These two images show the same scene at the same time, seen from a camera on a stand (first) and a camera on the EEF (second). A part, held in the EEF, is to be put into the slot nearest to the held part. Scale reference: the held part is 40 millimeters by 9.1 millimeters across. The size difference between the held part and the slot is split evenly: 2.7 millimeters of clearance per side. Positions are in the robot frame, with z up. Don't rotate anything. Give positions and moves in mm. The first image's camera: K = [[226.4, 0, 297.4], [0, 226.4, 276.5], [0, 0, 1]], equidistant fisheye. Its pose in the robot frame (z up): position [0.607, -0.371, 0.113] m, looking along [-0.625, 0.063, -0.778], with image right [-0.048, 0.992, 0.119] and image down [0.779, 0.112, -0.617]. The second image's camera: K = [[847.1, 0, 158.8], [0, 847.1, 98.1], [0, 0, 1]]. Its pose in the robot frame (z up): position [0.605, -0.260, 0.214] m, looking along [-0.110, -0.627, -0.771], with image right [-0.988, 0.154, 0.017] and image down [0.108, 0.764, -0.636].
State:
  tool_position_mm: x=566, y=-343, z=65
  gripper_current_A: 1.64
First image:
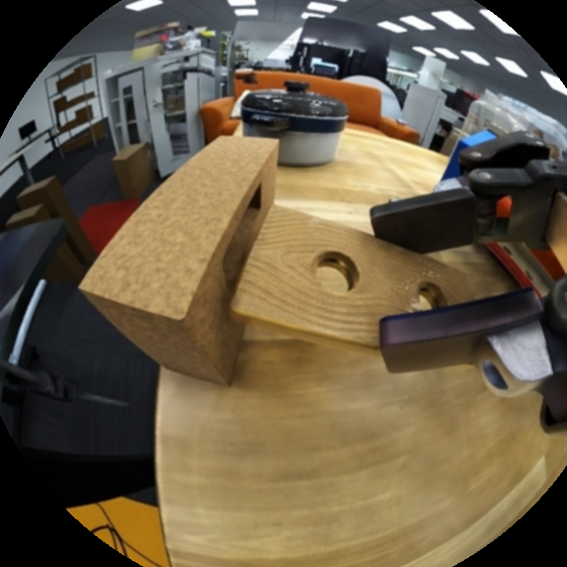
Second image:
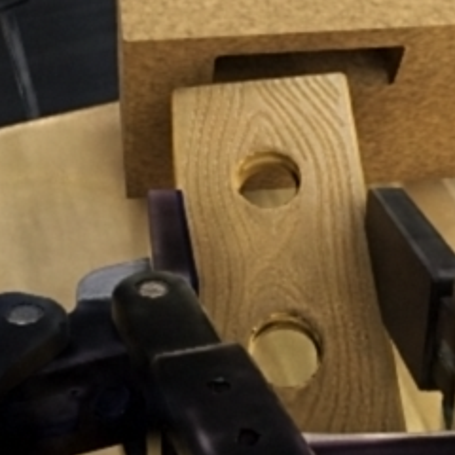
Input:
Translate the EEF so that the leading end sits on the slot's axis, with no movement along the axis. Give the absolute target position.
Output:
x=553, y=-342, z=64
